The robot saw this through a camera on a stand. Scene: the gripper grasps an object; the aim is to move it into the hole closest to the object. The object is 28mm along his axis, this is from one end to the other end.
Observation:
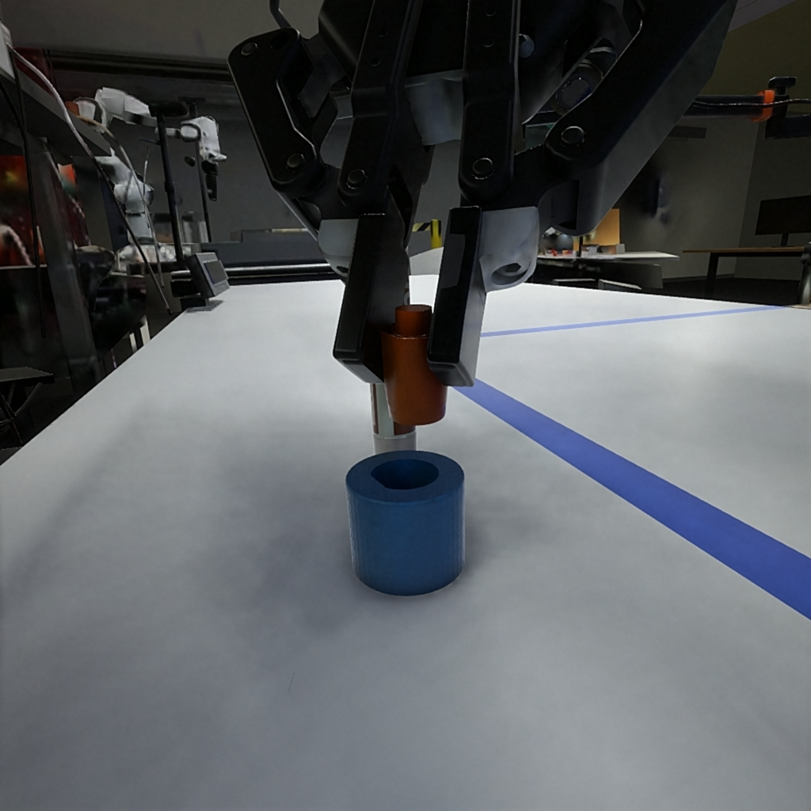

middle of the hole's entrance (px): [404, 473]
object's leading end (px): [417, 414]
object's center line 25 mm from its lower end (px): [414, 321]
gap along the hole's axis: 17 mm
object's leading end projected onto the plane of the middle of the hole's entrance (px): [419, 473]
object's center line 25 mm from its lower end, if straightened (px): [414, 319]
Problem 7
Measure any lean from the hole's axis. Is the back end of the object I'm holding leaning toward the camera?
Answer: Yes.
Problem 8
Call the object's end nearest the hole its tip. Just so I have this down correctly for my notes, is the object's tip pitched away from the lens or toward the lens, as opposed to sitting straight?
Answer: Away
